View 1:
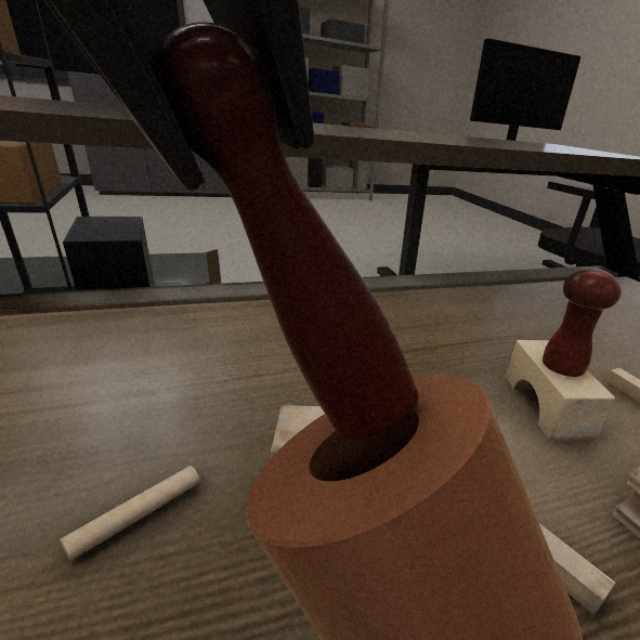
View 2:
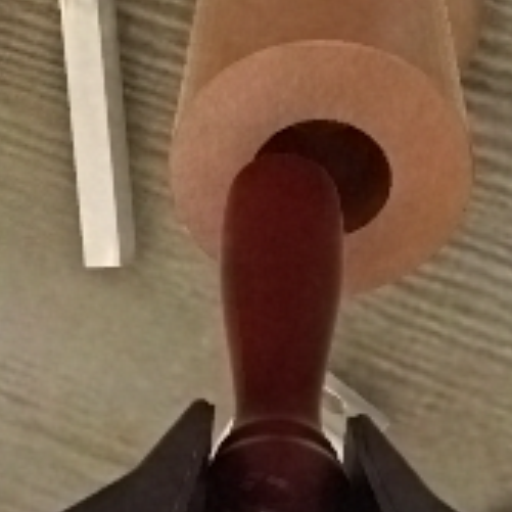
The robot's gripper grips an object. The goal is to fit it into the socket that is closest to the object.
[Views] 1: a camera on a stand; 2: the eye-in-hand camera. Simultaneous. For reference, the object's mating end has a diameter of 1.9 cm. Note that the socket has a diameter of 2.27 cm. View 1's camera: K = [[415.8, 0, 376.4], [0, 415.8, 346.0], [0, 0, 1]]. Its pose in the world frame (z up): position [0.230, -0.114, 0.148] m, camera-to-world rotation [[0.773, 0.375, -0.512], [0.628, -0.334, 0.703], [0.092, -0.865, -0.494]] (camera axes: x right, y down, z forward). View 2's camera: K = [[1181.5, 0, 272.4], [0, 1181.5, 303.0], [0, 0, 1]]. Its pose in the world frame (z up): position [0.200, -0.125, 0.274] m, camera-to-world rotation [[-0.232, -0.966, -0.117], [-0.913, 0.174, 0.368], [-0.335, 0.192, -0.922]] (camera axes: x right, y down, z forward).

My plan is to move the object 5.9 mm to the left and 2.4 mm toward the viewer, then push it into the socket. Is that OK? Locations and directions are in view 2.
Not yet. That move goes the wrong way. Move the object 5.9 mm to the right and 2.4 mm toward the viewer. Then push it straight in.
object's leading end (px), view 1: (379, 414)
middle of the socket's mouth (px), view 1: (363, 440)
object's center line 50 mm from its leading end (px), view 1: (256, 168)
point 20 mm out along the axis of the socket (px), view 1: (316, 347)
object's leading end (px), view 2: (283, 198)
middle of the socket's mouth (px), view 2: (320, 181)
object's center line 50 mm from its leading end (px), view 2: (275, 422)
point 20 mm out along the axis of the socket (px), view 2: (320, 257)
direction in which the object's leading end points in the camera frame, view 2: [0.03, -0.64, 0.77]
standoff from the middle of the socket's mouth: 1.4 mm
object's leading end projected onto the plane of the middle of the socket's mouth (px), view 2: (283, 193)
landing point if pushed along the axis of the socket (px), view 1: (382, 420)

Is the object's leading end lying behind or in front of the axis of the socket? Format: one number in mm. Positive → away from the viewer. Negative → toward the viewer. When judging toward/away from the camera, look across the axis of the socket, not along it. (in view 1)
3.9

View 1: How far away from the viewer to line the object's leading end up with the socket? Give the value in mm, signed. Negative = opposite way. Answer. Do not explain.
-3.9
